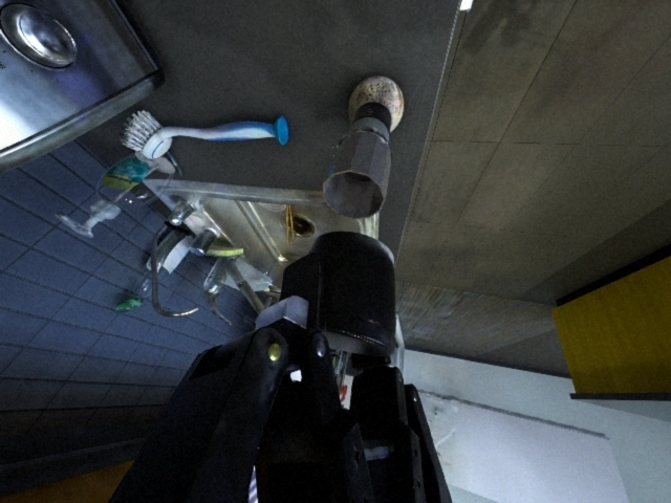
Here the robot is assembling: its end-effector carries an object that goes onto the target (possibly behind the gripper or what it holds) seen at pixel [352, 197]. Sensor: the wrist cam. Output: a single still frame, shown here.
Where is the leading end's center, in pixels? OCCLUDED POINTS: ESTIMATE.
[352, 254]

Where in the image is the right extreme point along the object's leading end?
[392, 264]

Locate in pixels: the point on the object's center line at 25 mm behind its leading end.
[343, 292]

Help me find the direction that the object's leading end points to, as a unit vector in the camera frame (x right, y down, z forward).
[0.22, -0.84, 0.50]

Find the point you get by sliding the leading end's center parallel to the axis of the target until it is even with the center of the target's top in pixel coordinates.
[365, 193]

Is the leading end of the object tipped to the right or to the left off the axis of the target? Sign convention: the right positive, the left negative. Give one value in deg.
0

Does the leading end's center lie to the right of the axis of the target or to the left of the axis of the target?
right

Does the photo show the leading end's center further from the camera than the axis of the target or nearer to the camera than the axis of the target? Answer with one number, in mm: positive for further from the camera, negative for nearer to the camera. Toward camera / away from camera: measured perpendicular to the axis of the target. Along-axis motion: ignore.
-6.6

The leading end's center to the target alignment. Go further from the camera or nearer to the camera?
further
